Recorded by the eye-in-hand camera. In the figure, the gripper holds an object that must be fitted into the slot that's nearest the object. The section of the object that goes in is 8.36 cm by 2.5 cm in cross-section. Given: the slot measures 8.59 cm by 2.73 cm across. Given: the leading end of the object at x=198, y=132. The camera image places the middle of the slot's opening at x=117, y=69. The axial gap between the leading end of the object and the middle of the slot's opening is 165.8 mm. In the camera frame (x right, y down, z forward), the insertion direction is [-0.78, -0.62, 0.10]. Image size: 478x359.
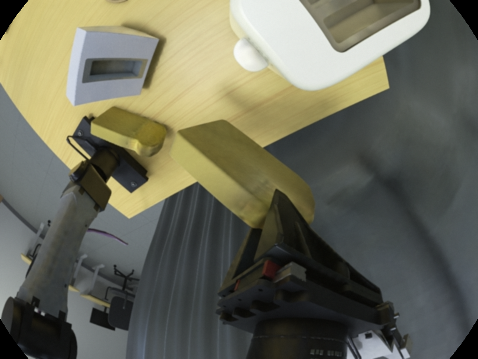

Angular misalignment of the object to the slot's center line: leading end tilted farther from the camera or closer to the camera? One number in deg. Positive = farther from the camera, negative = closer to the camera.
1
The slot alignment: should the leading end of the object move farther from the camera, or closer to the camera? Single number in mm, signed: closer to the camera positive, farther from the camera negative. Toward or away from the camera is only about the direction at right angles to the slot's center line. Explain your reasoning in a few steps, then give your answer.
Leading end at x=198, y=132, slot at x=117, y=69
Gap along the axis ≈ 165.8 mm
Pushed straight in, it lands at x=118, y=74
Its miss has a component of 4.4 px farther from the camera
Scale that way ≈ 0.51 px/mm
Offset = 4.4 / 0.51 = 8.6 mm
Answer: 8.6
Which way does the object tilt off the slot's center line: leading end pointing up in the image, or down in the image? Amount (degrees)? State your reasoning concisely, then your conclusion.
Leading end at x=198, y=132
50 mm back along its center line: x=236, y=162
If it were straight, that would be at x=236, y=162
The difference has a component of 0.6 px down in the image
At about 1.04 px/mm, that's 0.6 / 1.04 = 0.6 mm
Its tail end leans asin(0.6 / 50) = 1° that way, so its leading end points up in the image
Answer: 1° up
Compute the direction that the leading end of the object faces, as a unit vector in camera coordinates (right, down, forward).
[-0.77, -0.63, 0.12]
